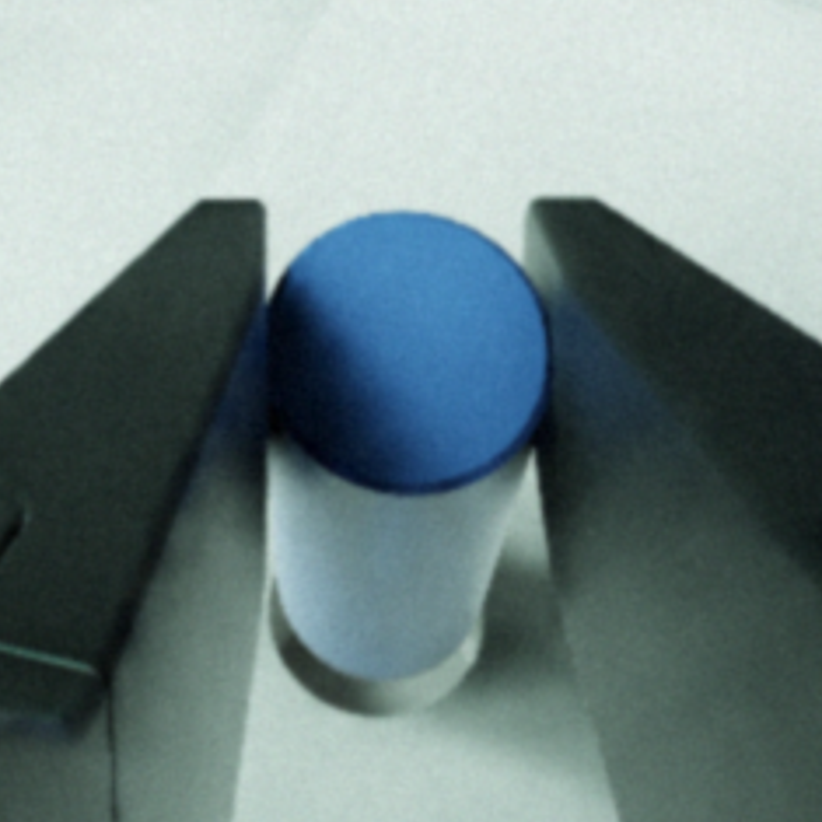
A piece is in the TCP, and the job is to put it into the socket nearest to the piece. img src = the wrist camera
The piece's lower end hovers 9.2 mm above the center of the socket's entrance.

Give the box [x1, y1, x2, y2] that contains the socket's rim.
[270, 513, 481, 715]
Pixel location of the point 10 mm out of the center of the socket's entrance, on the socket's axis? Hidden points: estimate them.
[378, 546]
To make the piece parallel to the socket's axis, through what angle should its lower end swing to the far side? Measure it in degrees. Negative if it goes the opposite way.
-14
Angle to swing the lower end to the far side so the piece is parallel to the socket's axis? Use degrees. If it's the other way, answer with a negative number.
-14
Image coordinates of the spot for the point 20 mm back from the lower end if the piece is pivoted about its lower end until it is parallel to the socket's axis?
[387, 427]
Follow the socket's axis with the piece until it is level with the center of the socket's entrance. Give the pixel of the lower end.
[377, 629]
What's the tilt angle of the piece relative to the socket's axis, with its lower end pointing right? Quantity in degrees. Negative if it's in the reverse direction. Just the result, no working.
-1
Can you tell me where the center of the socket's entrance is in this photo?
[375, 609]
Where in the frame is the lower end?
[380, 571]
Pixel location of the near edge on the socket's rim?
[370, 715]
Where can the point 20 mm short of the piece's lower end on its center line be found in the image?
[389, 497]
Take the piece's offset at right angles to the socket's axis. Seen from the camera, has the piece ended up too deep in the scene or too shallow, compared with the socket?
Too shallow
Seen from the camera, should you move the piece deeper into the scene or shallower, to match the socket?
Deeper
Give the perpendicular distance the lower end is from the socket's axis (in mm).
1.6
